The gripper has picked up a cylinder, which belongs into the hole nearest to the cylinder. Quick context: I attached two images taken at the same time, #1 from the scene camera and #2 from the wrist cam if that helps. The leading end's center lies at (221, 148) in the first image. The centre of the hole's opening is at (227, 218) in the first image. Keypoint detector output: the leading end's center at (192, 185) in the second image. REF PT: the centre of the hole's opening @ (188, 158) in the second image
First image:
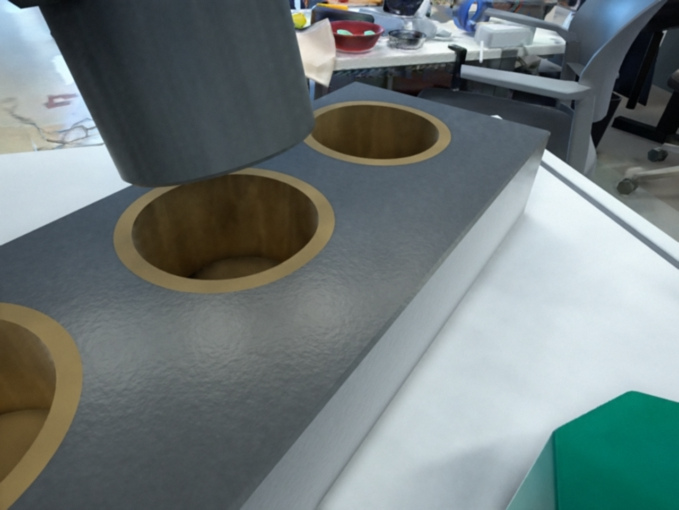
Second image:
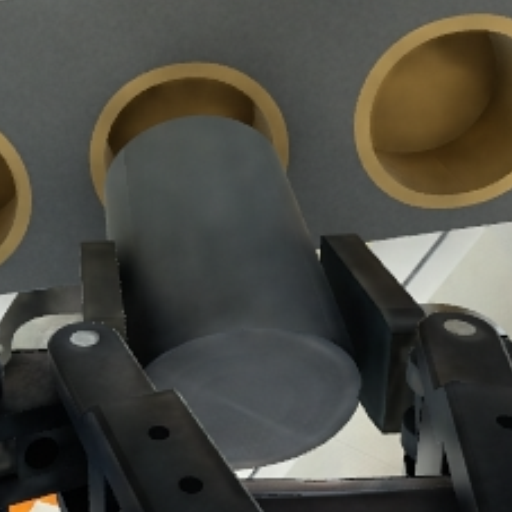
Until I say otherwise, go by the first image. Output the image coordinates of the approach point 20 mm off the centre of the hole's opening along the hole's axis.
(216, 142)
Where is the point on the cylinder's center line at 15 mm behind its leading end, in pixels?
(197, 77)
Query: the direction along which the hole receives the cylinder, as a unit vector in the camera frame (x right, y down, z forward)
[-0.03, 0.78, 0.62]
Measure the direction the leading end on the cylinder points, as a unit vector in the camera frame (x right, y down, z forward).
[0.21, 0.85, 0.49]
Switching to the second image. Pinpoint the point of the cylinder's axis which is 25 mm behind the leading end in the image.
(209, 260)
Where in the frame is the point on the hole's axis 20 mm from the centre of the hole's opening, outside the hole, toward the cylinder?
(196, 190)
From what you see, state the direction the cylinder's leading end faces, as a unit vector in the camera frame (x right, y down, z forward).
[-0.02, -0.61, 0.80]
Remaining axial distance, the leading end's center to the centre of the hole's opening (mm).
18 mm
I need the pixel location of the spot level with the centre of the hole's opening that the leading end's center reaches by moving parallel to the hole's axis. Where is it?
(185, 157)
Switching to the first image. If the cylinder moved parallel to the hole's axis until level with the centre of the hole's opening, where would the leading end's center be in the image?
(231, 218)
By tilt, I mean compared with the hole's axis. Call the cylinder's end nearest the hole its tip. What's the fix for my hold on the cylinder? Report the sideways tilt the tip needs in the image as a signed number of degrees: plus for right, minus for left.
-10.8°
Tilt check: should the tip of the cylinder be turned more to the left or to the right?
left
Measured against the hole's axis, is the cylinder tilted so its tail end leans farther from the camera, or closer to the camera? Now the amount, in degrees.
12.2° farther
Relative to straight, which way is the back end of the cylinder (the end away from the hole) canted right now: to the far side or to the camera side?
Far side
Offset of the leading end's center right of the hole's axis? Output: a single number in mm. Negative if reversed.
1
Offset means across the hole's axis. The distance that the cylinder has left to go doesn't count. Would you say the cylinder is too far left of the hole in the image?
No
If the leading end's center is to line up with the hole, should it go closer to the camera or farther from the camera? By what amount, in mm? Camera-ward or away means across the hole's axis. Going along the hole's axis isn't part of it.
0 mm
